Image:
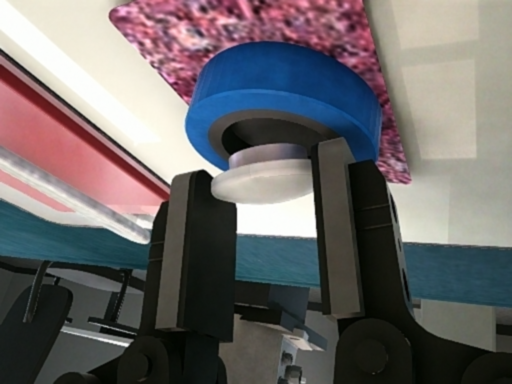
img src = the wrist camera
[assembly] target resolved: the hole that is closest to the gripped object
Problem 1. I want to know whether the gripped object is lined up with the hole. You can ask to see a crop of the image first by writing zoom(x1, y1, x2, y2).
zoom(150, 20, 380, 250)
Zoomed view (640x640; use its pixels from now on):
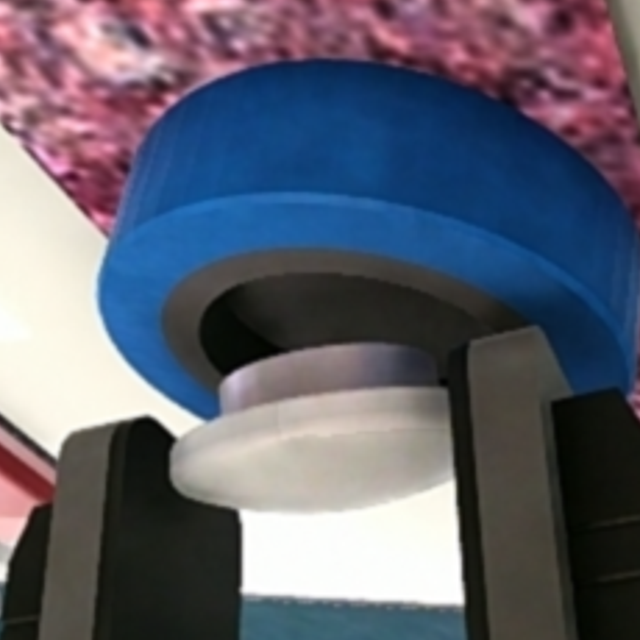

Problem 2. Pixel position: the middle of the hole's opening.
(357, 364)

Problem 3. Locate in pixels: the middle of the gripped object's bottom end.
(327, 378)

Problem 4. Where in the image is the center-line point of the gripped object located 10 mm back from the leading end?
(341, 489)

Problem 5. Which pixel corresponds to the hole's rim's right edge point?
(517, 397)

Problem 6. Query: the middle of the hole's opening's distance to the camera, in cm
11.8 cm

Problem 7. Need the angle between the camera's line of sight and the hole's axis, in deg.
62°

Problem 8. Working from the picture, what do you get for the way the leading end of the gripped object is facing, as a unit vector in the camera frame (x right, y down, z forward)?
[-0.12, -0.97, 0.20]

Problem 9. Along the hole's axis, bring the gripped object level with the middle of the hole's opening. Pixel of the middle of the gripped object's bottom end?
(336, 334)

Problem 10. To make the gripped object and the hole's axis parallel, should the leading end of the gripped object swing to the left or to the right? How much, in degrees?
right, 19°

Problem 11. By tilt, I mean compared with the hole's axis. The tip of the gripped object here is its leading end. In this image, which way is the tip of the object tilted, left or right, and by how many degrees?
Left, 19 degrees

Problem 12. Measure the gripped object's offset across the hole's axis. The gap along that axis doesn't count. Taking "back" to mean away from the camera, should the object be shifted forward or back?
back

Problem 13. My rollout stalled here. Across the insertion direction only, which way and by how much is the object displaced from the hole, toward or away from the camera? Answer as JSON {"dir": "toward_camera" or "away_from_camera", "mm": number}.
{"dir": "toward_camera", "mm": 4.9}

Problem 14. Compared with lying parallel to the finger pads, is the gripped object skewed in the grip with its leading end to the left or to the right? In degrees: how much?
0°

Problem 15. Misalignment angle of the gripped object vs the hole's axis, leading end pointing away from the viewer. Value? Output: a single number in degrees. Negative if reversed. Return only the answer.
-11

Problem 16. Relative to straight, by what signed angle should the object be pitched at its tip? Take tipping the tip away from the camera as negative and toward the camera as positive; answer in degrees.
-11°

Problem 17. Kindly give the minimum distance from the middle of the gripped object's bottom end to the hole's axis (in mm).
5.4 mm
